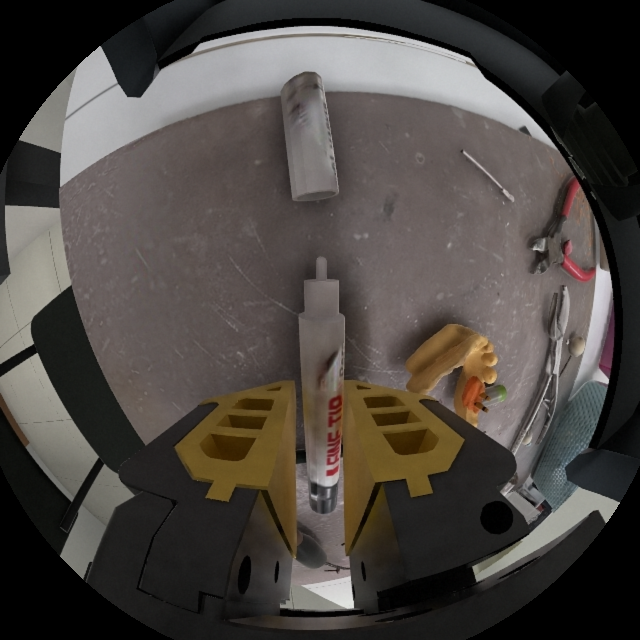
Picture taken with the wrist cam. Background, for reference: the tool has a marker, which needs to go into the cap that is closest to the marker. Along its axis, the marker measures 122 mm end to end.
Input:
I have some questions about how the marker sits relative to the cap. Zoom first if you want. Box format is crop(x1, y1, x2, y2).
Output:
crop(210, 110, 490, 390)
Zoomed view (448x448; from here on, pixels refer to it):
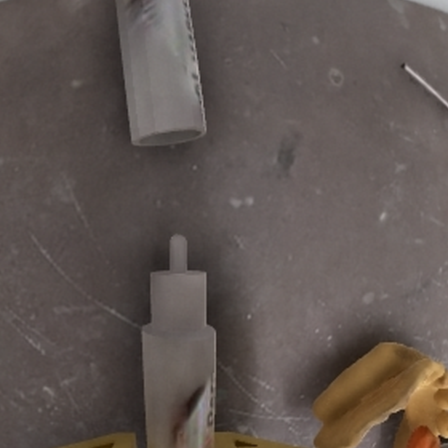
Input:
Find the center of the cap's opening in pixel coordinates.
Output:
(169, 137)
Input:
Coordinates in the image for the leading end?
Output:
(177, 234)
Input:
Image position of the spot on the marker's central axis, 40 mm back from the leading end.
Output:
(179, 422)
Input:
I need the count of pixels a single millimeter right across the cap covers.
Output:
5.0
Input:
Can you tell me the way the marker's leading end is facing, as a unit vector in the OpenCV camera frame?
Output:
[-0.01, -0.97, -0.25]
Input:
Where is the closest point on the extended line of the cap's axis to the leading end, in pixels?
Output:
(179, 233)
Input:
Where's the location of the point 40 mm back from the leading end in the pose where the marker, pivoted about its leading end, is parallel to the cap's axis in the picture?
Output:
(196, 415)
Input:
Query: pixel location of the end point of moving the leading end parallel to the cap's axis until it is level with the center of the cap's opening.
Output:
(167, 134)
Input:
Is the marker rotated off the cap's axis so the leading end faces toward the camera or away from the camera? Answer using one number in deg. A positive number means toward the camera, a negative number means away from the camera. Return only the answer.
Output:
-4
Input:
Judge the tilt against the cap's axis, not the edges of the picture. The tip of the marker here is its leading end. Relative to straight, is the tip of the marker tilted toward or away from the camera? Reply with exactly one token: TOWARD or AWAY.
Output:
AWAY
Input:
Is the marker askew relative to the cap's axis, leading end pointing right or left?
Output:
right
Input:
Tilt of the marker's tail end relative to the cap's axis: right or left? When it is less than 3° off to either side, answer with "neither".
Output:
left
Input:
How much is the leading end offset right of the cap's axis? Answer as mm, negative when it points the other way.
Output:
0
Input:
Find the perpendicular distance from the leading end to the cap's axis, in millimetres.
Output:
3 mm
